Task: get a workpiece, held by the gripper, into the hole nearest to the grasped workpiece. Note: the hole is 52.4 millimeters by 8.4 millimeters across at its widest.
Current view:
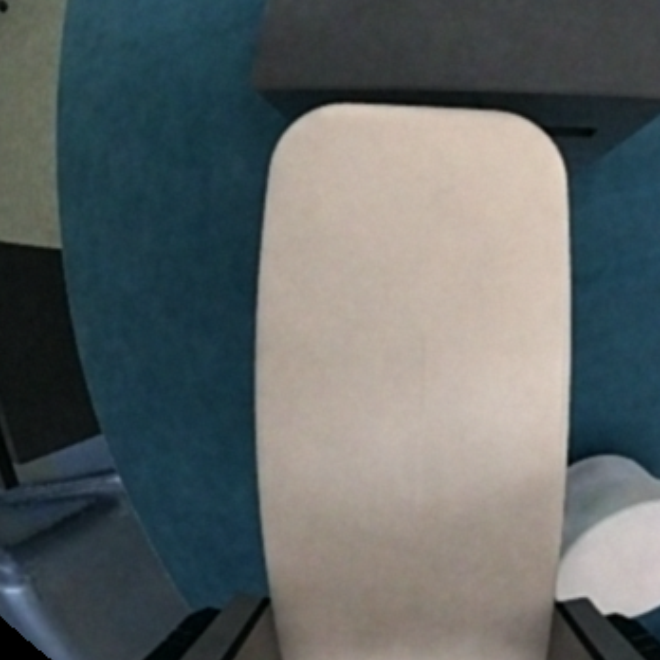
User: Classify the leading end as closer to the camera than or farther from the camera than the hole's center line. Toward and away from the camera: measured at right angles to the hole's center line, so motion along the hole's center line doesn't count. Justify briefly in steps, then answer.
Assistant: Leading end at (421, 110), hole at (481, 129)
Gap along the axis ≈ 2.6 mm
Pushed straight in, it lands at (421, 96)
Its miss has a component of 32.0 px closer to the camera
Scale that way ≈ 1.56 px/mm
Offset = 32.0 / 1.56 = 20.5 mm
Answer: Closer
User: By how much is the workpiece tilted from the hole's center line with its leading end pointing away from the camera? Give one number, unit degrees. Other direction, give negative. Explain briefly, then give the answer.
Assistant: If it were straight, the workpiece would be seen about 71° from end-on
It's seen about 67° from end-on
Its back end leans 71 - 67 = 4° closer to the camera, so its leading end points farther from the camera
Answer: 4
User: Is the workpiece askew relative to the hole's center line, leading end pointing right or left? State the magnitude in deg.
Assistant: 0°
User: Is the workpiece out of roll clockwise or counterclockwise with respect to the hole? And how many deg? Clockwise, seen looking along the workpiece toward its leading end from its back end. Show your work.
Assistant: Across its leading end, its midline runs from (316, 105) to (525, 115)
Matched to the hole, that would run from (318, 109) to (527, 112)
So it's rolled about 5° clockwise
Answer: 5° clockwise
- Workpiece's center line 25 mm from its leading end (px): (415, 254)
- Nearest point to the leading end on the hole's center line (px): (481, 141)
